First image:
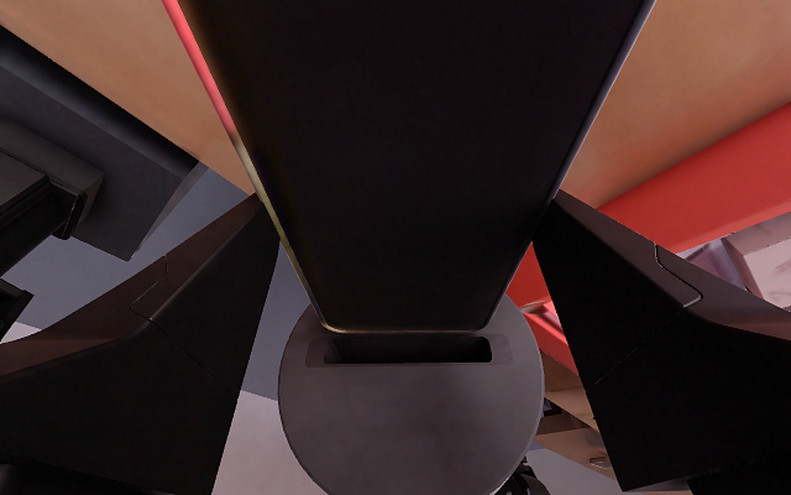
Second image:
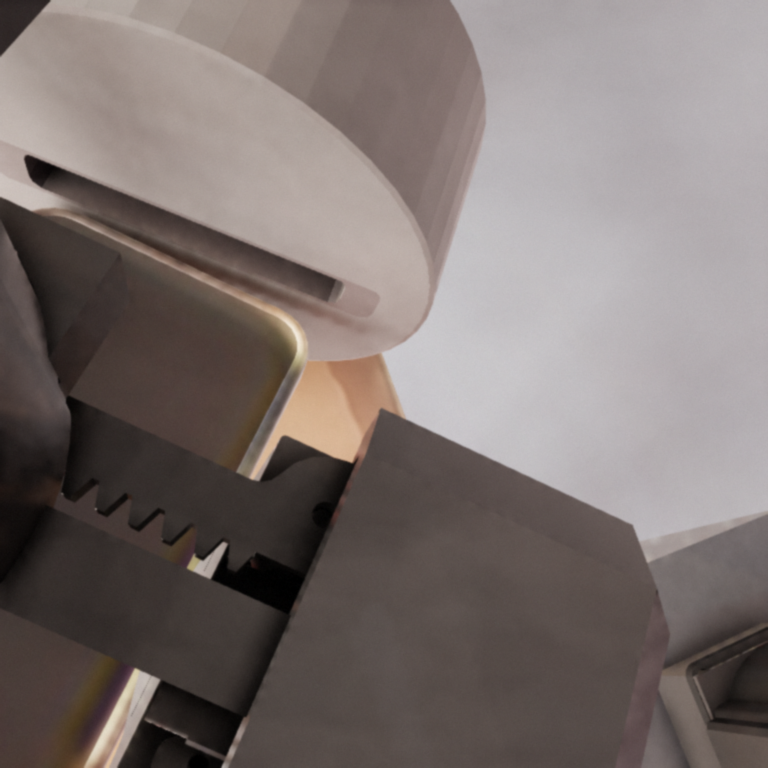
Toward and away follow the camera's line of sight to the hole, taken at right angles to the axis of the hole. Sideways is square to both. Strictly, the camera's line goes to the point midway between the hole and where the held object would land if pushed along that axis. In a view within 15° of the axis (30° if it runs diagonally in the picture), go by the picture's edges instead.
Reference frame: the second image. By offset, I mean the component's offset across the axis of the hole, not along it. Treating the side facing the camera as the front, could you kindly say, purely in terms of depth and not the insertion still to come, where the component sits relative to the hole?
Behind it

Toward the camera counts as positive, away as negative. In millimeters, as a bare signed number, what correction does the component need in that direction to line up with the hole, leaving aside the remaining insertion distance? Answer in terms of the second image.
11.3

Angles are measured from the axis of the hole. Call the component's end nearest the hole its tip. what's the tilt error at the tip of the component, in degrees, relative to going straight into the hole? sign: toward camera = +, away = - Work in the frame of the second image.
-5°

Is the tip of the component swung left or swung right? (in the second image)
It's swung right.

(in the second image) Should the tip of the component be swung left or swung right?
It should be swung left.
